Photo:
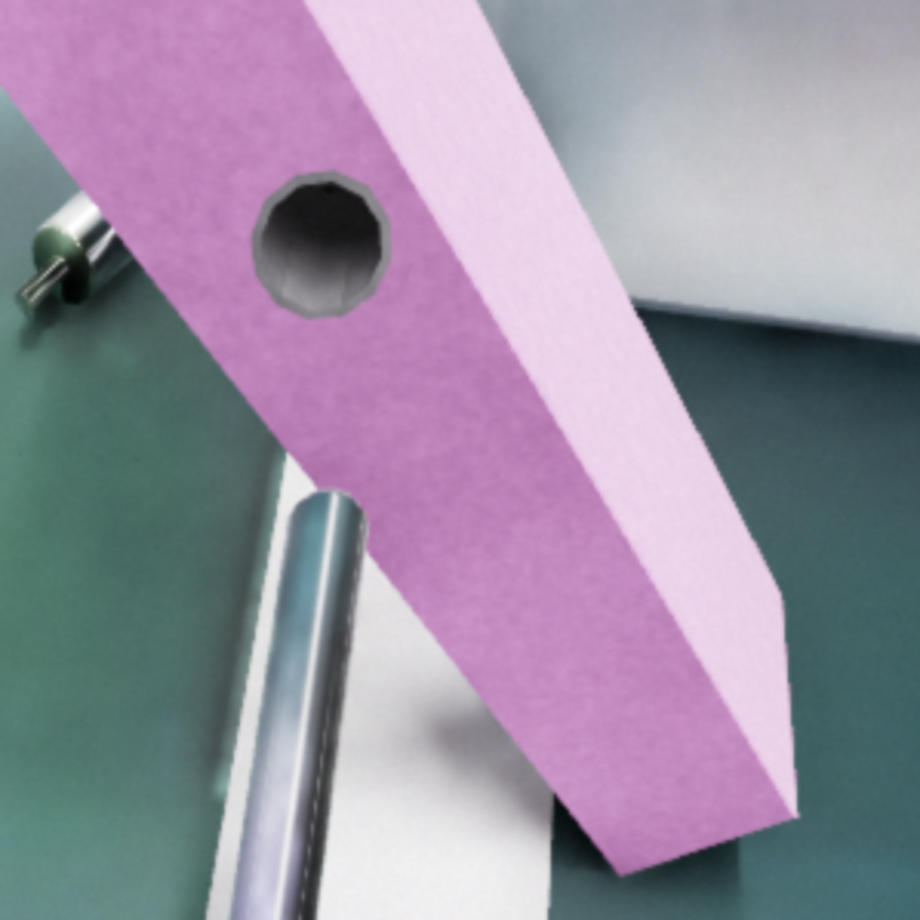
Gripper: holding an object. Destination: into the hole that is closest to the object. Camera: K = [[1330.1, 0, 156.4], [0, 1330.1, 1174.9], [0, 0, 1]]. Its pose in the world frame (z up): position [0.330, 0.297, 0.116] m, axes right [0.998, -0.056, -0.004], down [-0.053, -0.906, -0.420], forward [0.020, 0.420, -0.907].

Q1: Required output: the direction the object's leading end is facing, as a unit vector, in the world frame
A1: [0.20, 0.96, 0.21]
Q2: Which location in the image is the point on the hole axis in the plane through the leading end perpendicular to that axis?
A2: [289, 457]
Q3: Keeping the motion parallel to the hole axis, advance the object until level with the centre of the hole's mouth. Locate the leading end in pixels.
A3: [357, 301]
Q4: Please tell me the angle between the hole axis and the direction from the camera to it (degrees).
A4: 30
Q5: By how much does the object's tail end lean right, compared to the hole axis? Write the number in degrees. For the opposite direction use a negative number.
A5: 0
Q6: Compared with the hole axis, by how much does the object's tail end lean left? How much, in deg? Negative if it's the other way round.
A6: 0
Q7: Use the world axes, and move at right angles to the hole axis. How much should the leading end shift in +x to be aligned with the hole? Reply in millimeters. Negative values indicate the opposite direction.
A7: -3.1
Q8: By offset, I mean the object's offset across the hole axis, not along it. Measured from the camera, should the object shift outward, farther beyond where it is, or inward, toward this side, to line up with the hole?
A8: Inward
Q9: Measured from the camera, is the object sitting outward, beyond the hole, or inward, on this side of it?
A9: Outward
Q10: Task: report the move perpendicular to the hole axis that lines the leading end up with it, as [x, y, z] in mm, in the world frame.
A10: [-3.1, 0.6, 3.6]
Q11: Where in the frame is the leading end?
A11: [330, 508]
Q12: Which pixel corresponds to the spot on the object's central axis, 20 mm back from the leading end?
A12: [294, 763]
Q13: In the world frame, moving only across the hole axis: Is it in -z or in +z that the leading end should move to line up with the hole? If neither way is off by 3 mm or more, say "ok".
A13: +z
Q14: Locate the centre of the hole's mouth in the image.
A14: [321, 248]
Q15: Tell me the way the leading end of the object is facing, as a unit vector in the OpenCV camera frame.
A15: [0.15, -0.96, 0.22]
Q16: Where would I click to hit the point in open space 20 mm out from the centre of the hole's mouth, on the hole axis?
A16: [294, 424]
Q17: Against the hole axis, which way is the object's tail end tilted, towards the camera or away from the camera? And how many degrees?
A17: 12 degrees away
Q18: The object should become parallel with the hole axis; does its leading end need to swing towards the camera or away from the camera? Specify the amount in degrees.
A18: 12 degrees away
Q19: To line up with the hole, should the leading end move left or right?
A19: left
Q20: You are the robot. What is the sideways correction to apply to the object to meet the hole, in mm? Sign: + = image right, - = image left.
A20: -3.3 mm
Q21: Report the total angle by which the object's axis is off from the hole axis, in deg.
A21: 12
